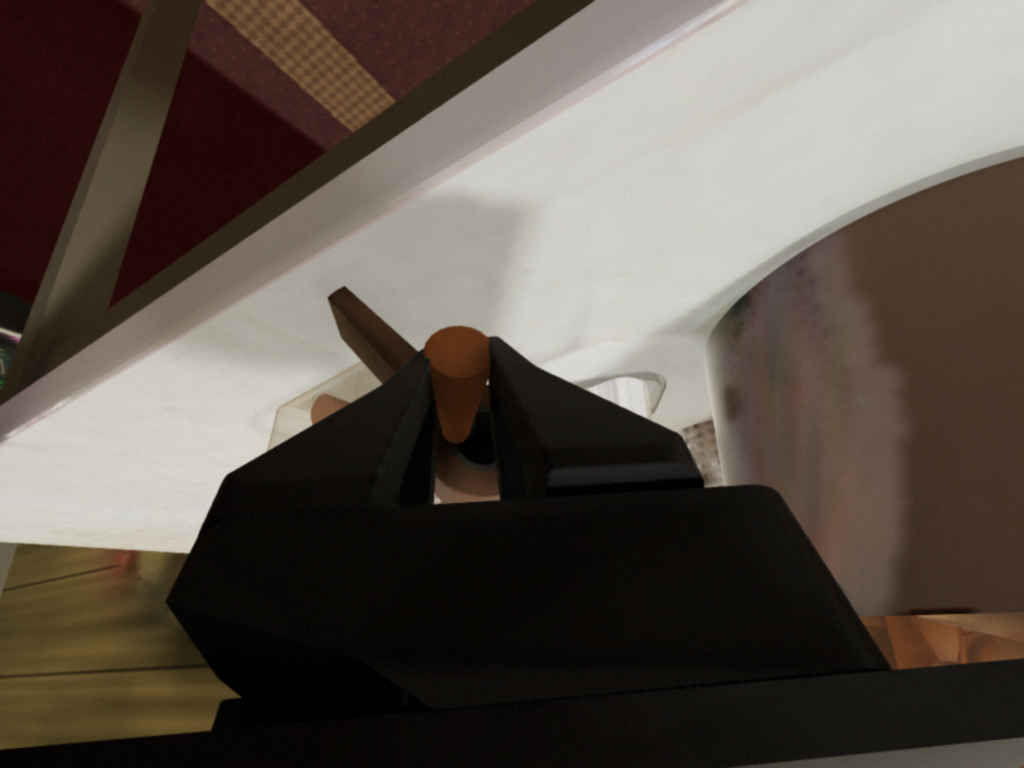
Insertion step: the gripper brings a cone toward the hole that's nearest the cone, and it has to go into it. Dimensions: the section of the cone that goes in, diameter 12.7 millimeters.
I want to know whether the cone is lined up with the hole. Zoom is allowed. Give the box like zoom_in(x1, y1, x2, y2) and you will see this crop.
zoom_in(320, 300, 510, 490)
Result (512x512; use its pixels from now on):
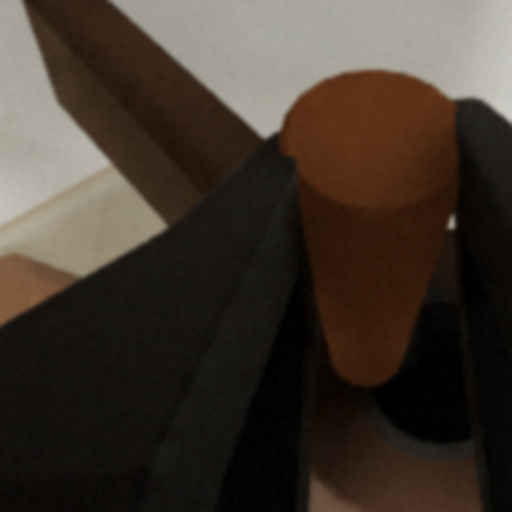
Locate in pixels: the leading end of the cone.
[366, 361]
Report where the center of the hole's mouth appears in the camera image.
[443, 371]
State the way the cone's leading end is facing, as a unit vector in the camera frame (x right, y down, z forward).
[-0.11, 0.58, 0.81]
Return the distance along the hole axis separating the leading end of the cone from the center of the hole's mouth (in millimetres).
1.3
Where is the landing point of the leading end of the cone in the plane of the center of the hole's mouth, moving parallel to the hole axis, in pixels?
[366, 365]
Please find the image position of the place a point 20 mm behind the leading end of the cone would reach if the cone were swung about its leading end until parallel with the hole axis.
[371, 293]
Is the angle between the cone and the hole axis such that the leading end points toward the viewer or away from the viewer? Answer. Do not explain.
Toward
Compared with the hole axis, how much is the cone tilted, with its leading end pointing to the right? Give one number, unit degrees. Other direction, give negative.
1.5
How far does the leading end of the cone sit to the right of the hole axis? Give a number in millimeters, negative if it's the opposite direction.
-8.7
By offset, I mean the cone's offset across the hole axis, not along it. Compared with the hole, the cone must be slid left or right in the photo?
Right
